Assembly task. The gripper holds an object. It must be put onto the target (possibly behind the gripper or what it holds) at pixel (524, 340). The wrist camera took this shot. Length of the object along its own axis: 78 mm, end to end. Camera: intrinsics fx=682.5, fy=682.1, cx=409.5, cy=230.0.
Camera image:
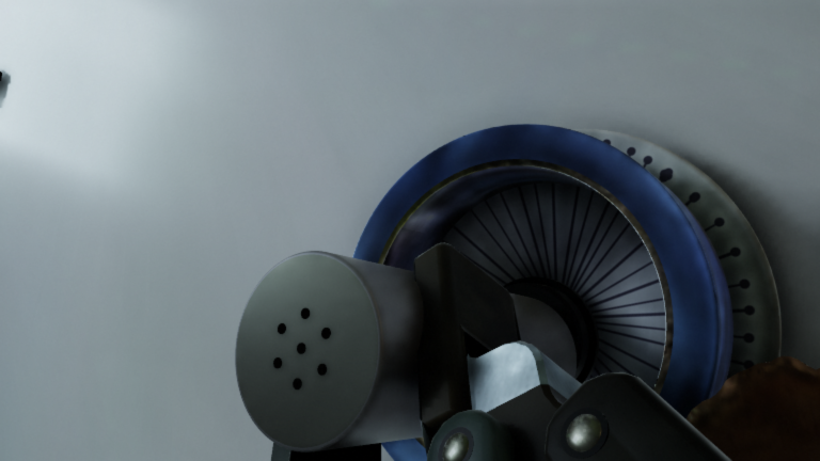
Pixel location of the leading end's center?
[516, 358]

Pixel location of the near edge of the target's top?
[581, 335]

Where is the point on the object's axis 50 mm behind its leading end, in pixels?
[403, 353]

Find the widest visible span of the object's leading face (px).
127 px

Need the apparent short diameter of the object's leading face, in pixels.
114 px

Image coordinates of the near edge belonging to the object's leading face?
[576, 353]

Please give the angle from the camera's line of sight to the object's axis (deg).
25°

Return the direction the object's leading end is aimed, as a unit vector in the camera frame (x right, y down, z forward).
[0.56, 0.17, 0.81]

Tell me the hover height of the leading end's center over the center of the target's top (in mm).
3.9 mm

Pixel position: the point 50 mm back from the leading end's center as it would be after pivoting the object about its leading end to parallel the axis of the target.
[413, 369]

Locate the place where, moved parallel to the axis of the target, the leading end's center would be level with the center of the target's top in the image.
[522, 357]

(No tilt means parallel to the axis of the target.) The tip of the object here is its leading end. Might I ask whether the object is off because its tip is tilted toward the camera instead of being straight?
Yes

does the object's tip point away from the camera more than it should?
no

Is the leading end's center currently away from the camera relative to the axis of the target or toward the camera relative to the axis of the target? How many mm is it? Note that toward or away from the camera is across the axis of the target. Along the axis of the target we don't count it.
away, 1.1 mm

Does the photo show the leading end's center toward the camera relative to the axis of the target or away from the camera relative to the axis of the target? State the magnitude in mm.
away, 1.1 mm

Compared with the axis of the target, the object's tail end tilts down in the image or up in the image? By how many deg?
up, 4°

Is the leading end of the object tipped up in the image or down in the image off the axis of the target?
down

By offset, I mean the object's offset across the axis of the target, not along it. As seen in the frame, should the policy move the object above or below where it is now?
Above

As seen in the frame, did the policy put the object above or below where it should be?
Below
